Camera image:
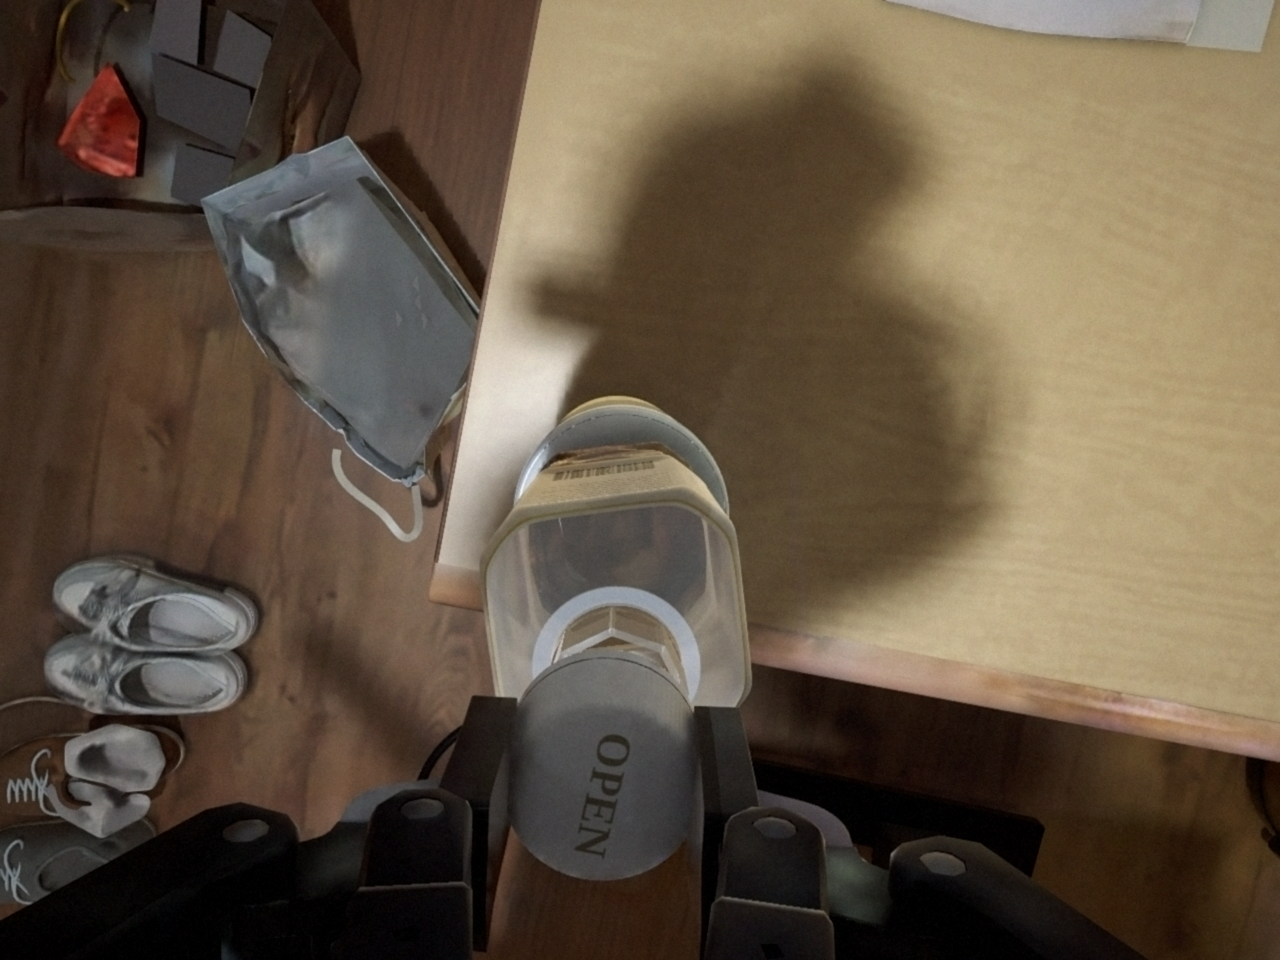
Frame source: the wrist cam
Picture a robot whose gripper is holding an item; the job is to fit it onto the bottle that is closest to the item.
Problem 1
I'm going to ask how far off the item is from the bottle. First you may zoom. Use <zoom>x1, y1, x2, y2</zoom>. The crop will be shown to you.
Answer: <zoom>480, 570, 780, 870</zoom>
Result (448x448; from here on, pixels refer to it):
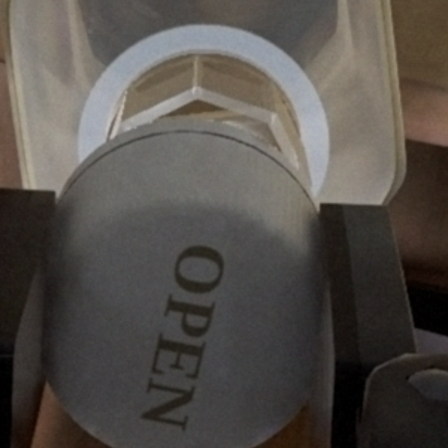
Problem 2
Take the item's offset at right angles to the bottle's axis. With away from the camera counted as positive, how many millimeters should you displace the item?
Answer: -3 mm
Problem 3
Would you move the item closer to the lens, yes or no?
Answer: Yes
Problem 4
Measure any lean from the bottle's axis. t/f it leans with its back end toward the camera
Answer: false
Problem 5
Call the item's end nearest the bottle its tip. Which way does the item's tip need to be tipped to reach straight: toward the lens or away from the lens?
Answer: Away from the lens, by 5.6°.
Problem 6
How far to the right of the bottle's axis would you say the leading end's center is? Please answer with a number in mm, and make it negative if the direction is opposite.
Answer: -2
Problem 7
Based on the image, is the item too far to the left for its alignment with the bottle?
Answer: Yes
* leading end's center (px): [186, 246]
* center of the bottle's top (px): [202, 194]
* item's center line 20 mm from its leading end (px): [181, 334]
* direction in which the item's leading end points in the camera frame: [-0.01, -0.20, 0.98]
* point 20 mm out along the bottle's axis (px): [200, 253]
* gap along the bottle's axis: 9 mm
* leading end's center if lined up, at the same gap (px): [201, 219]
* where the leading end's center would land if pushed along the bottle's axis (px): [187, 220]
